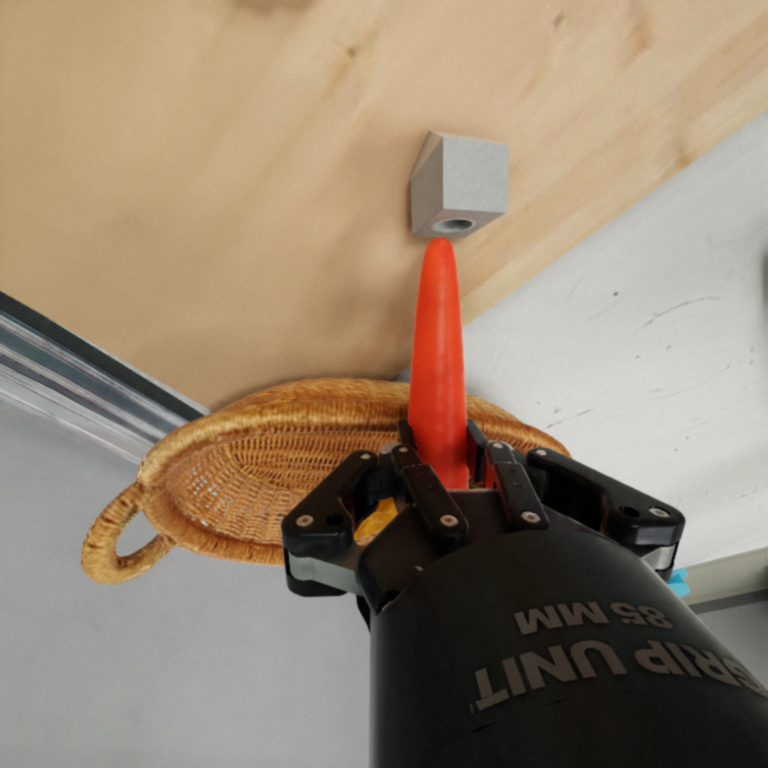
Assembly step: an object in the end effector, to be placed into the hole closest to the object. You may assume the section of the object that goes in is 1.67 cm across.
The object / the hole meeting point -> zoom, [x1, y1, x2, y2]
[350, 180, 510, 340]
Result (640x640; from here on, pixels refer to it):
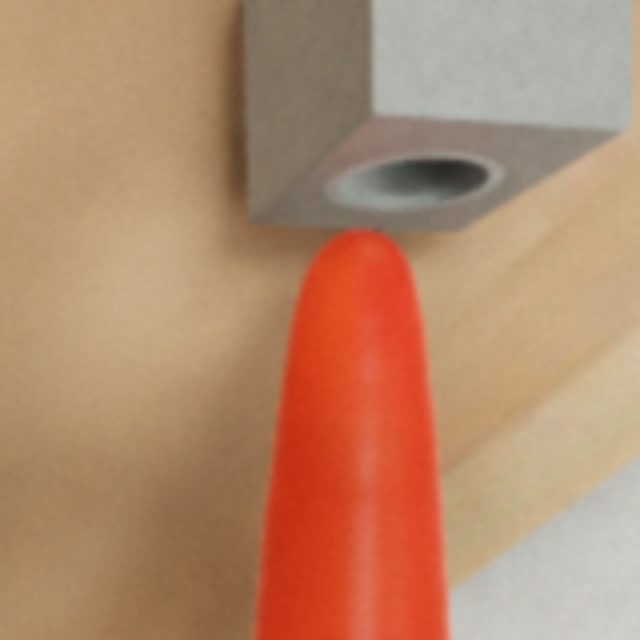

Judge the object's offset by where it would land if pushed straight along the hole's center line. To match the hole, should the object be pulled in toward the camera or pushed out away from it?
Pushed out

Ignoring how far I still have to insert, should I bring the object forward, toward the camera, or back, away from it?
I should bring it back.

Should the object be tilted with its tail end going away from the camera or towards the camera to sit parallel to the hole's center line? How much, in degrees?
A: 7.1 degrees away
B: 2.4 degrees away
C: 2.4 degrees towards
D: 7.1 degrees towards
D

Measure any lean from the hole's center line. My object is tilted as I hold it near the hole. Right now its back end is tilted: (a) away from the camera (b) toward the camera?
a

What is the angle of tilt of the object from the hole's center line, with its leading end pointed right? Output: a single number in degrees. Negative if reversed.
0.1

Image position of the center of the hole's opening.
(413, 183)

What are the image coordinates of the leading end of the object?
(357, 229)

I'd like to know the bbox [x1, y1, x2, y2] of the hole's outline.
[338, 158, 489, 206]

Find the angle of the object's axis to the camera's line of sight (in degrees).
82.0

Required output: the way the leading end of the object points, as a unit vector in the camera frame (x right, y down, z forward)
[-0.05, -0.96, -0.26]

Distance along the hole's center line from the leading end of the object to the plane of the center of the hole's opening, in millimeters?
5.8 mm

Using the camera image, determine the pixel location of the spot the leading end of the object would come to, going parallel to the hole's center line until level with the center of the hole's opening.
(356, 182)
